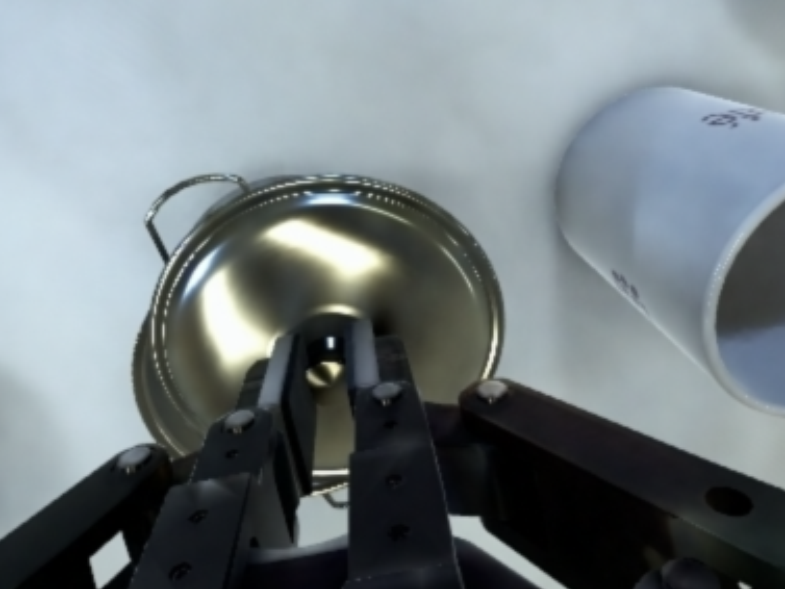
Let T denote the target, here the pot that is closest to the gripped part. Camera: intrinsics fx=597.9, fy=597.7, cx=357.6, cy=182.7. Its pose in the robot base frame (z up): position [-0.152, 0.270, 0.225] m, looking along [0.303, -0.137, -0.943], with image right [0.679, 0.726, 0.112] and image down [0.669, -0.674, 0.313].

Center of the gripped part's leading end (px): (330, 340)
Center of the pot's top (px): (293, 376)
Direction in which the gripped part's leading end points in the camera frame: [-0.06, -0.34, 0.94]
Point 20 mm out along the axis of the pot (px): (294, 421)
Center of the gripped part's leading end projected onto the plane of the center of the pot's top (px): (326, 314)
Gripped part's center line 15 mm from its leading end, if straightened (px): (334, 374)

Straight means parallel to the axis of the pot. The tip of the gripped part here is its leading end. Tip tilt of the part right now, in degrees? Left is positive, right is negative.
-3.1°

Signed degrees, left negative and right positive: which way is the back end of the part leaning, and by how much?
-3.1°

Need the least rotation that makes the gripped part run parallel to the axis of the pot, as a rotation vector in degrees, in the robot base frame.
[-3, 1, 0]

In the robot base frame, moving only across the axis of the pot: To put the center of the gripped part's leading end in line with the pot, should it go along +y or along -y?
-y

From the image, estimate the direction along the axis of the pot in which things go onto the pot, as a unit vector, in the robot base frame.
[0.00, 0.00, -1.00]

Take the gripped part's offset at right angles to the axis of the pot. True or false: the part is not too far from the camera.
True

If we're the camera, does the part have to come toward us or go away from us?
away from us

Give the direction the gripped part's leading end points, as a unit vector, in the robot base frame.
[0.01, 0.06, -1.00]

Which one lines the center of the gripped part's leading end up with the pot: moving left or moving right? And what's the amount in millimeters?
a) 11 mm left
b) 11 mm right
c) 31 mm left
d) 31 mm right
a

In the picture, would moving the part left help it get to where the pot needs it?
Yes

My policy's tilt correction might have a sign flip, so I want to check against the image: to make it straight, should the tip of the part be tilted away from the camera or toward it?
The tip should be tilted away from the camera.

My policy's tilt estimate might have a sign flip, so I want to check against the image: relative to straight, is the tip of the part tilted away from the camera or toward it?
The tip is tilted toward the camera.
